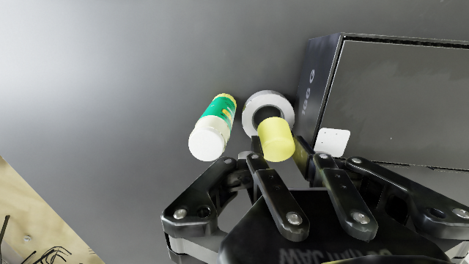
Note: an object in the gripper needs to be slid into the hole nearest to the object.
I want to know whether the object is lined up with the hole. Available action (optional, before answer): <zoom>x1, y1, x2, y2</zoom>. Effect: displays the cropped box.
<zoom>230, 70, 330, 170</zoom>
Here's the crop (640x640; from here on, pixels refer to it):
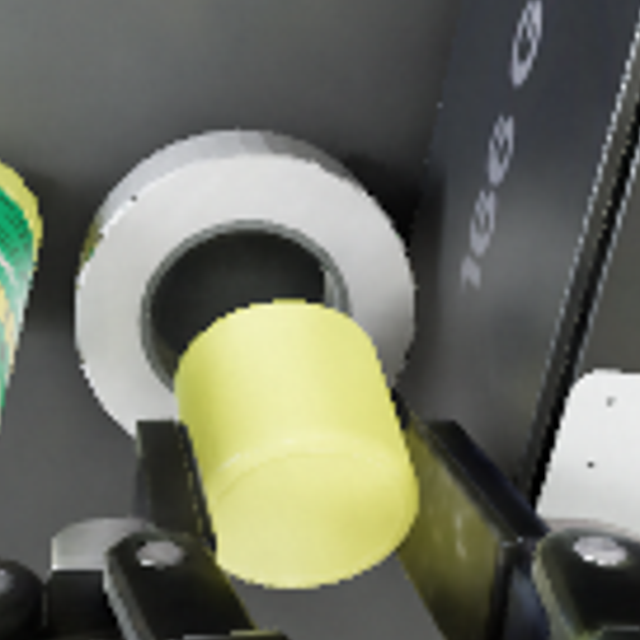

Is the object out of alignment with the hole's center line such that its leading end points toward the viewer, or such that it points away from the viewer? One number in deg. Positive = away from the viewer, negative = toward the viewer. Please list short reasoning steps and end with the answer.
Leading end at [275, 381]
20 mm back along its center line: [295, 472]
If it were straight, that would be at [293, 436]
The difference has a component of 37.9 px away from the viewer
At about 6.37 px/mm, that's 37.9 / 6.37 = 5.9 mm
Its rear end leans asin(5.9 / 20) = 17° that way, so its leading end points toward the viewer
Answer: -17

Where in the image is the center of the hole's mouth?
[244, 321]

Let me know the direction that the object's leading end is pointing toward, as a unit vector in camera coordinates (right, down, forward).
[0.02, -0.65, 0.76]

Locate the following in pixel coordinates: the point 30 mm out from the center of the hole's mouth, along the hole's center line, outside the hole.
[262, 386]

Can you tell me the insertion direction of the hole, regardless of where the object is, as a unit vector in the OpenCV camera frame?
[0.07, -0.39, 0.92]

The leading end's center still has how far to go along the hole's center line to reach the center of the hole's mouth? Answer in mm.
30.2 mm

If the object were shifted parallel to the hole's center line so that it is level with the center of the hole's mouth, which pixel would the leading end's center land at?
[254, 317]
